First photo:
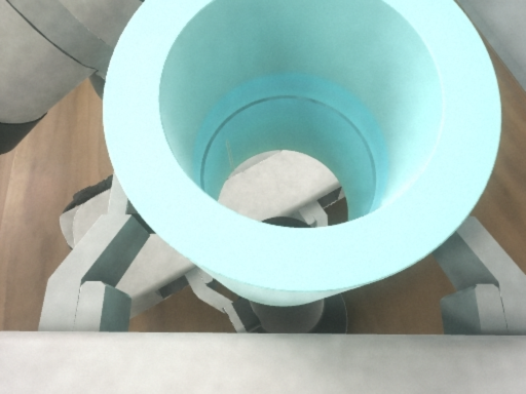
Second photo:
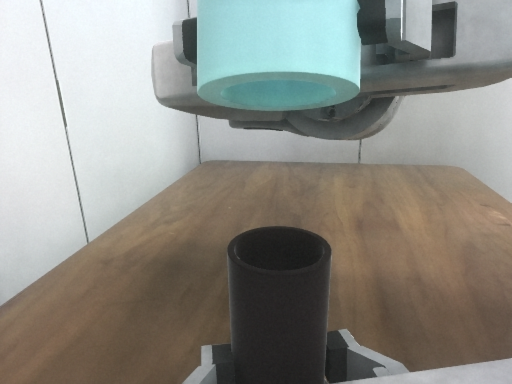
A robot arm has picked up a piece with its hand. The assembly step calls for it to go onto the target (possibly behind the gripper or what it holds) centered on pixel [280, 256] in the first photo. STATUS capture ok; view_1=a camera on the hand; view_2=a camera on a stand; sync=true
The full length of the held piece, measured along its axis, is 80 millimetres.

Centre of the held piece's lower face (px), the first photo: (282, 211)
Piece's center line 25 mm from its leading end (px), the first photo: (285, 189)
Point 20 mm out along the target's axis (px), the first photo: (277, 237)
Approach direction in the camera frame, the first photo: [0.09, 0.52, 0.85]
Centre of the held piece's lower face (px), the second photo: (277, 95)
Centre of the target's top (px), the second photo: (279, 246)
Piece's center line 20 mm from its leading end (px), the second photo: (277, 45)
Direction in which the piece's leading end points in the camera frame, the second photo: [0.00, 1.00, 0.04]
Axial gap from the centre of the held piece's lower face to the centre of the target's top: 61.4 mm
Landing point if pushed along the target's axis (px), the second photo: (277, 235)
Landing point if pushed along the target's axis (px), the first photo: (288, 275)
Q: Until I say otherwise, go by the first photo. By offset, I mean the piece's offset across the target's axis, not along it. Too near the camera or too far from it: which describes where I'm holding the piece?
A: Too near the camera.
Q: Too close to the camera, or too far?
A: Too close.
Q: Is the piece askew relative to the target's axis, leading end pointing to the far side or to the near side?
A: Far side
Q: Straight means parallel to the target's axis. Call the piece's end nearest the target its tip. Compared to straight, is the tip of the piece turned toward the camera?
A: No
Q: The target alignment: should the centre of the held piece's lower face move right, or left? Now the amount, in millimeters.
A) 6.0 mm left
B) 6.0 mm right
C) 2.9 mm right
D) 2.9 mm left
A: D
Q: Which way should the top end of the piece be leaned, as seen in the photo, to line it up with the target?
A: Left
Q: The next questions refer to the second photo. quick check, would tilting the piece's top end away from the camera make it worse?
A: yes
